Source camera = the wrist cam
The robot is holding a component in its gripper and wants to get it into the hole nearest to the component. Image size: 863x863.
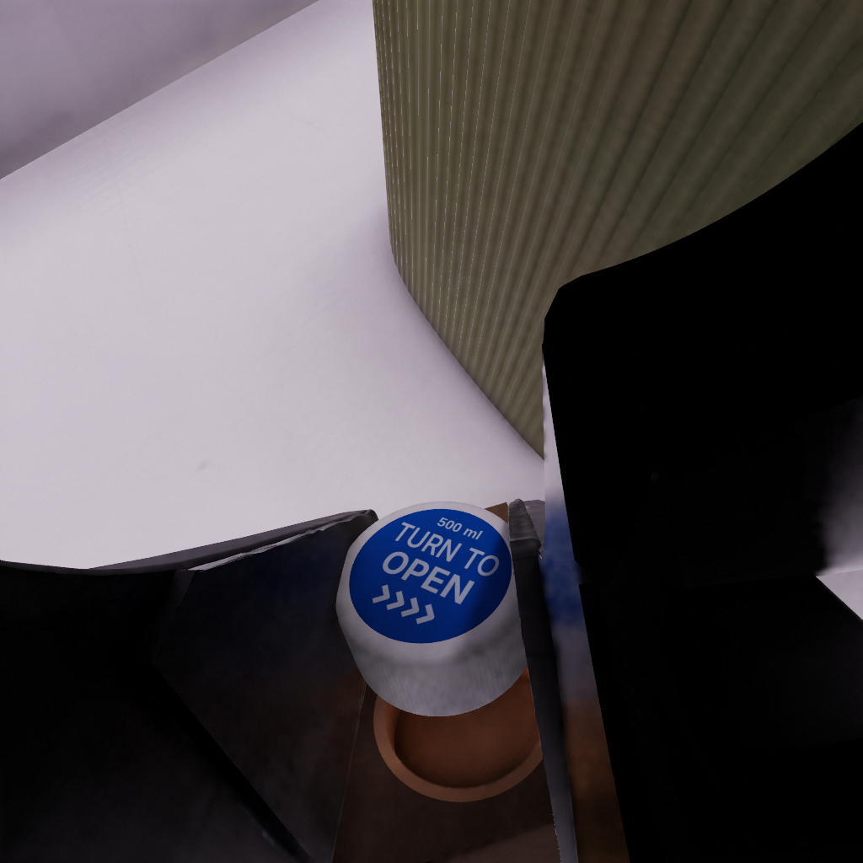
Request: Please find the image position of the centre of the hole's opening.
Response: (464, 704)
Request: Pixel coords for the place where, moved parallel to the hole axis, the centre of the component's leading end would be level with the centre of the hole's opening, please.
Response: (469, 727)
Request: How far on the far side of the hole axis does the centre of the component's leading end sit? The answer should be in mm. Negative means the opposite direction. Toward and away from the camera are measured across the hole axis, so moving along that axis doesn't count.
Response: -5
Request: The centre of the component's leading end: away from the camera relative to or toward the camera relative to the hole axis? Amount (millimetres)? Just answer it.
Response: Toward, 5 mm
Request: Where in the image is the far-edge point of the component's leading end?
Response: (426, 555)
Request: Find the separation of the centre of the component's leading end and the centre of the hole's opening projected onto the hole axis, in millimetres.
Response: 30 mm
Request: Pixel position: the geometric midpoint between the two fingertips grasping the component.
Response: (439, 497)
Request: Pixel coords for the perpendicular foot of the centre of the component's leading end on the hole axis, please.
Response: (438, 602)
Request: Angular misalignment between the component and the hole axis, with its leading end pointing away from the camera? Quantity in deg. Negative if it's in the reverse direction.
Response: 6.0
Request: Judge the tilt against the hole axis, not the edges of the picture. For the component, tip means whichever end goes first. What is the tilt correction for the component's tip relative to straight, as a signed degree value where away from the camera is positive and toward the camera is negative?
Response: -6.0°
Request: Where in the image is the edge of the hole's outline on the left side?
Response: (385, 726)
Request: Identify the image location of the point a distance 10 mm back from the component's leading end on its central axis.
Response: (434, 588)
